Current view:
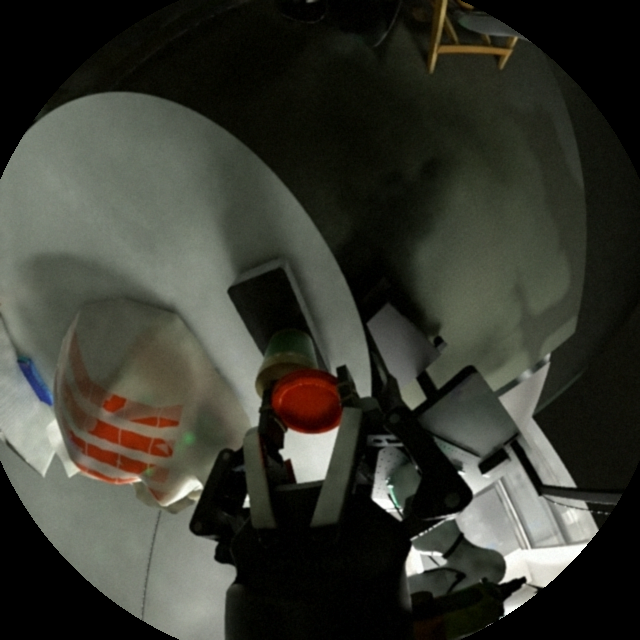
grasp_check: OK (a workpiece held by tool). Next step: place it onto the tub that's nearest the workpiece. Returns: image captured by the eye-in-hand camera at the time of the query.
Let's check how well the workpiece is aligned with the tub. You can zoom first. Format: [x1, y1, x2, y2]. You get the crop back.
[220, 270, 430, 480]
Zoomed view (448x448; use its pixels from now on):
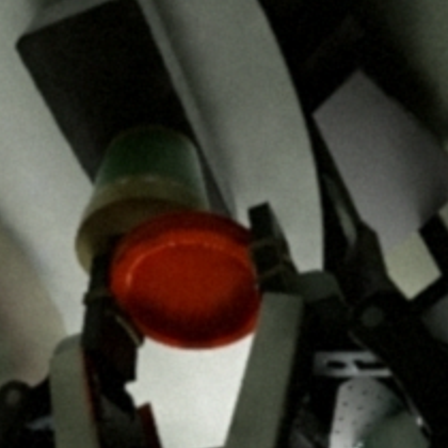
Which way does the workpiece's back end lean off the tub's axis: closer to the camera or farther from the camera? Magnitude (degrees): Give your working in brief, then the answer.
If it were straight, the workpiece would be seen about 48° from end-on
It's seen about 40° from end-on
Its back end leans 48 - 40 = 8° closer to the camera, so its leading end points farther from the camera
Answer: Closer, 8°
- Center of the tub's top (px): (146, 253)
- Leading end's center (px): (193, 280)
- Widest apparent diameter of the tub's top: 144 px
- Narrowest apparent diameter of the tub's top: 101 px
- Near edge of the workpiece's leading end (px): (196, 210)
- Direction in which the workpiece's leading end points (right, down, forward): [0.03, -0.34, 0.94]
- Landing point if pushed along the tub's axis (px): (192, 258)
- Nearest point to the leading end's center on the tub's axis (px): (146, 276)
